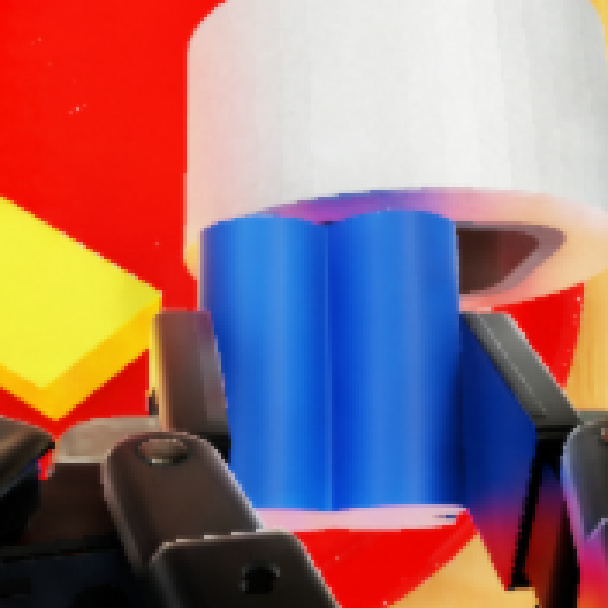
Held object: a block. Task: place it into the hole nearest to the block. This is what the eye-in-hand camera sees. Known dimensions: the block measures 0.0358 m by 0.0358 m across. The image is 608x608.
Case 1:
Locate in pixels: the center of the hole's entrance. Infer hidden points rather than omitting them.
x=406, y=264
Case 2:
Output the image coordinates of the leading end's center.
x=329, y=251
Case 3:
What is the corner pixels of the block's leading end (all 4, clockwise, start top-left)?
x=190, y=216, x=460, y=205, x=445, y=279, x=219, y=287
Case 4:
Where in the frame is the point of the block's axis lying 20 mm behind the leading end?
x=331, y=387
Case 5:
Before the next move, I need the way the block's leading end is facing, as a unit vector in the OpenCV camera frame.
[0.04, -0.91, 0.42]
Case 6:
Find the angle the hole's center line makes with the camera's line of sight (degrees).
74.1
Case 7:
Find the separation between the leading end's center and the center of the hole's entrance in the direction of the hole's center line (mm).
5
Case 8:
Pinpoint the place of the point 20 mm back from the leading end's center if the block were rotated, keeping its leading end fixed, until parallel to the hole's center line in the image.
x=330, y=387
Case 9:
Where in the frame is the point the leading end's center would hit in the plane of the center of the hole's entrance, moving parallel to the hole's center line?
x=328, y=219
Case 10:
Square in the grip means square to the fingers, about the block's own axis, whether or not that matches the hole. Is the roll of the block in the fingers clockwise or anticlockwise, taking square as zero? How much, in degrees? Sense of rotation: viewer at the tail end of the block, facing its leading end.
10.8° anticlockwise
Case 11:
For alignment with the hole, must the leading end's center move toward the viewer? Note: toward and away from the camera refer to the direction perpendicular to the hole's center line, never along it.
No
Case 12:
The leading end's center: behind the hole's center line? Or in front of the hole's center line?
In front
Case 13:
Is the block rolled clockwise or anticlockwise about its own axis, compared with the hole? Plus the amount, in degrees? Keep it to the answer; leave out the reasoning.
11.2° anticlockwise
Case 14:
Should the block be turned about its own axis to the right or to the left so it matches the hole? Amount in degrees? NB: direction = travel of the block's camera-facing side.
11.2° right
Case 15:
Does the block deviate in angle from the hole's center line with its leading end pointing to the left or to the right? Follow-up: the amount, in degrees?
0.3° left
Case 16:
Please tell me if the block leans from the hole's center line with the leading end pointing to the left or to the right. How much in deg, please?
0.3° left
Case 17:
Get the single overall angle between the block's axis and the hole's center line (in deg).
0.4
